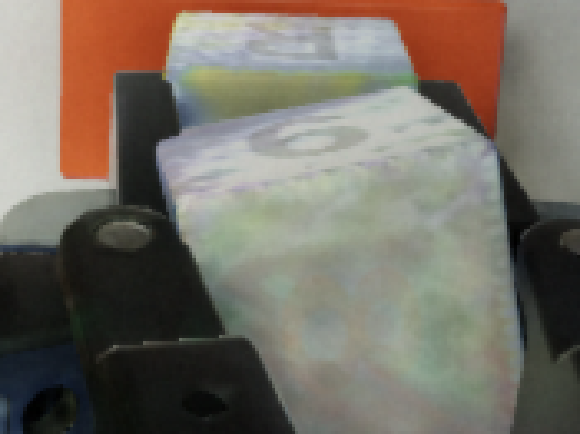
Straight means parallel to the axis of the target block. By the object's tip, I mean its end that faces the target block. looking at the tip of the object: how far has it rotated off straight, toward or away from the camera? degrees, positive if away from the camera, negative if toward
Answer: +5°
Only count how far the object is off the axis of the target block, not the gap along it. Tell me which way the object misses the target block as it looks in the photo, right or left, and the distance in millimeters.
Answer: Right, 1.0 millimeters
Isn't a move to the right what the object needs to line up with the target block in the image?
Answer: No
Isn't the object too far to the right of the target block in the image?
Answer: Yes
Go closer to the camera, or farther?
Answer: Closer.
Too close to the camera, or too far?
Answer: Too far.
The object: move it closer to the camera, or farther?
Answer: Closer
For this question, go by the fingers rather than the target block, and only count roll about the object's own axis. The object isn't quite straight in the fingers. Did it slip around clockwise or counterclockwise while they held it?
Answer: It slipped around counterclockwise, 11 degrees.
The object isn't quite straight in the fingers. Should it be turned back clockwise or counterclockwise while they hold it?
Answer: It should be turned back clockwise, 11 degrees.
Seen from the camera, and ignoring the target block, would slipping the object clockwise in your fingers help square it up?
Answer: Yes
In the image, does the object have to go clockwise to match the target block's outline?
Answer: Yes.
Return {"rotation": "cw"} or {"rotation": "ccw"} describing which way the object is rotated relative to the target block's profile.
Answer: {"rotation": "ccw"}
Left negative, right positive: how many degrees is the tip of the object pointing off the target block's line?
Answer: -8°
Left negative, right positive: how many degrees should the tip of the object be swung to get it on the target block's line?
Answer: 8°
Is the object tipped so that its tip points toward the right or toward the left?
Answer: Its tip points toward the left.
